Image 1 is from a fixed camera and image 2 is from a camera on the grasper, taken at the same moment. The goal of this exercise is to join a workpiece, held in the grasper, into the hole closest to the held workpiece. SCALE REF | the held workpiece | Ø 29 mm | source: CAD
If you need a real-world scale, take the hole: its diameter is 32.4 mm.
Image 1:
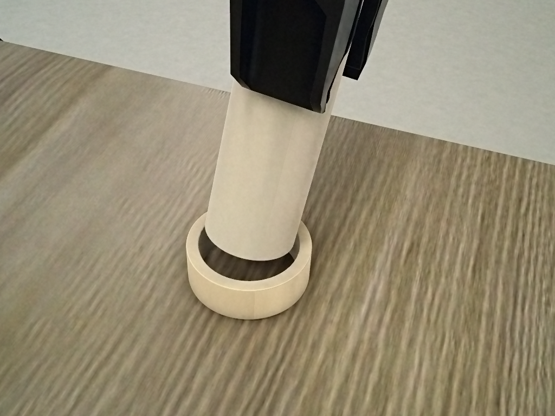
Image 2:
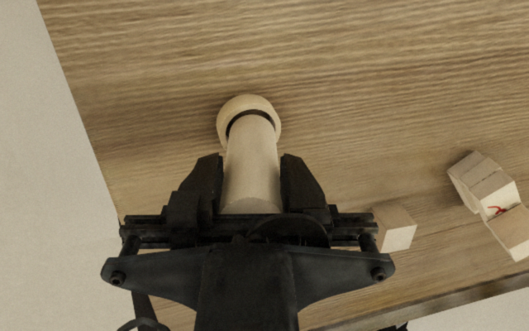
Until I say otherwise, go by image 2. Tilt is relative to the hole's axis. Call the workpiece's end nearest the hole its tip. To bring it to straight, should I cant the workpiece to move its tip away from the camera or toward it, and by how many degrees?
Tip toward the camera, 10°
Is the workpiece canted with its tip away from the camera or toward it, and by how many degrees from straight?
Tip away from the camera, 10°
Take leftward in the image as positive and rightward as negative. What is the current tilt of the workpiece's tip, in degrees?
-10°
